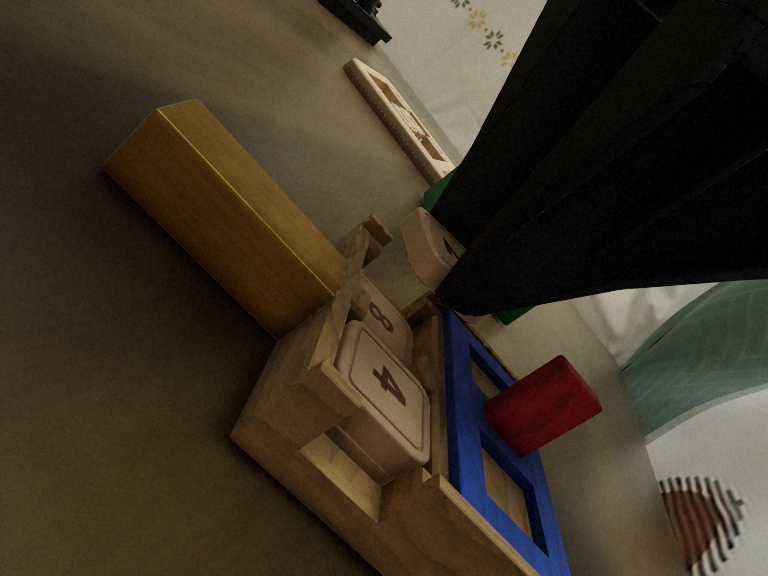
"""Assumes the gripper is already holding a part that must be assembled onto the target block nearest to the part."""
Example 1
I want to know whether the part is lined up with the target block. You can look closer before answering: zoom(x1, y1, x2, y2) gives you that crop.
zoom(310, 180, 540, 410)
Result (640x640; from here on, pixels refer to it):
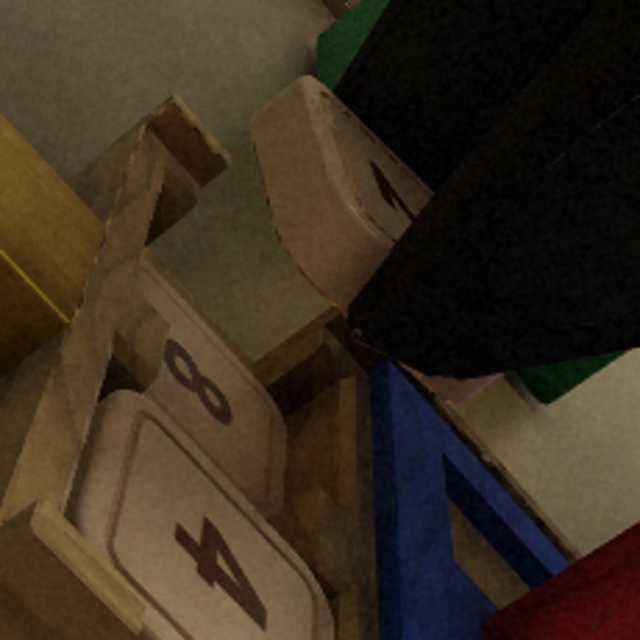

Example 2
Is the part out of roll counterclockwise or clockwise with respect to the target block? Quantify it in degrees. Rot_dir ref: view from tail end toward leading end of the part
counterclockwise, 16 degrees

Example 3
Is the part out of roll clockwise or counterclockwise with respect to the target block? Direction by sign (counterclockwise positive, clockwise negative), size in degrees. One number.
16

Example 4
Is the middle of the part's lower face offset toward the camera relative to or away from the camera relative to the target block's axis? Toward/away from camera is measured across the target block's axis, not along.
away

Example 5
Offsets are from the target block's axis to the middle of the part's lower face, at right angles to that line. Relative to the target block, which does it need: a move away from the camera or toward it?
toward

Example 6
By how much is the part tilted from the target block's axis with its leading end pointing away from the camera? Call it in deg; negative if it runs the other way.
1

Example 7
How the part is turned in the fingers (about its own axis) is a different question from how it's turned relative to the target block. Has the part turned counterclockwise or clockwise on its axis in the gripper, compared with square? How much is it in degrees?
counterclockwise, 2 degrees
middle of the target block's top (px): [199, 382]
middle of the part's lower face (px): [351, 260]
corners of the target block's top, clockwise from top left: [122, 230], [292, 414], [284, 553], [85, 343]
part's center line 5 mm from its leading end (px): [391, 229]
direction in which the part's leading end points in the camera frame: [-0.73, 0.59, 0.34]
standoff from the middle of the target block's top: 20 mm
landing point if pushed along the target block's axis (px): [199, 374]
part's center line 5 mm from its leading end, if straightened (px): [392, 230]
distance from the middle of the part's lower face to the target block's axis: 2 mm
